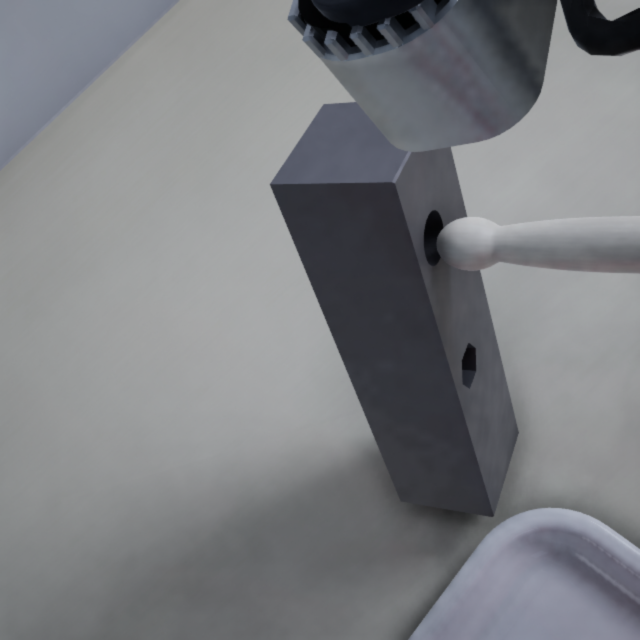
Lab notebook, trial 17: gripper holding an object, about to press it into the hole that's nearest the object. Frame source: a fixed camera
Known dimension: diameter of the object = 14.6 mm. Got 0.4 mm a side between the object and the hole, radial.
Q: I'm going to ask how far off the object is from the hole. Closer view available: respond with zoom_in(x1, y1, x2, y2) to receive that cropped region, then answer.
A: zoom_in(420, 150, 630, 360)
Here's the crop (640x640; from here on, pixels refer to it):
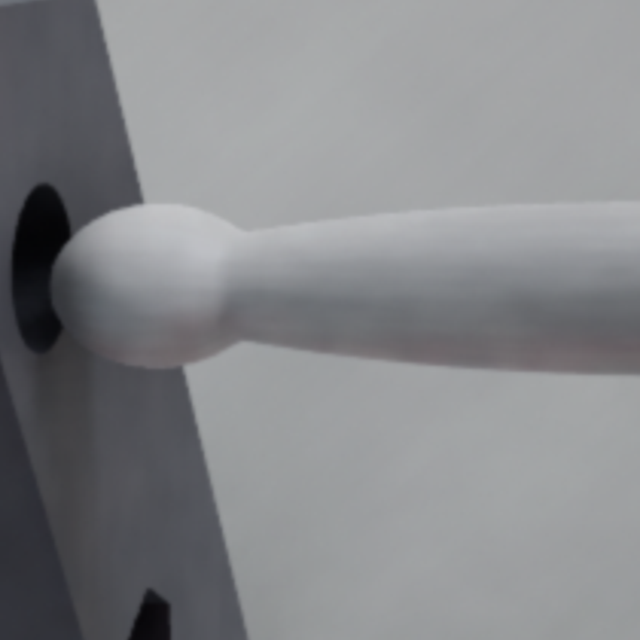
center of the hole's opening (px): [42, 269]
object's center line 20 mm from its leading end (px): [269, 287]
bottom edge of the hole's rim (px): [40, 354]
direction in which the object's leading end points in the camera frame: [-0.88, -0.05, 0.48]
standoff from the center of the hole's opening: 0.1 mm
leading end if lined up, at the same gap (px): [44, 269]
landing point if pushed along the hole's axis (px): [52, 285]
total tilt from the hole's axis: 1 degree
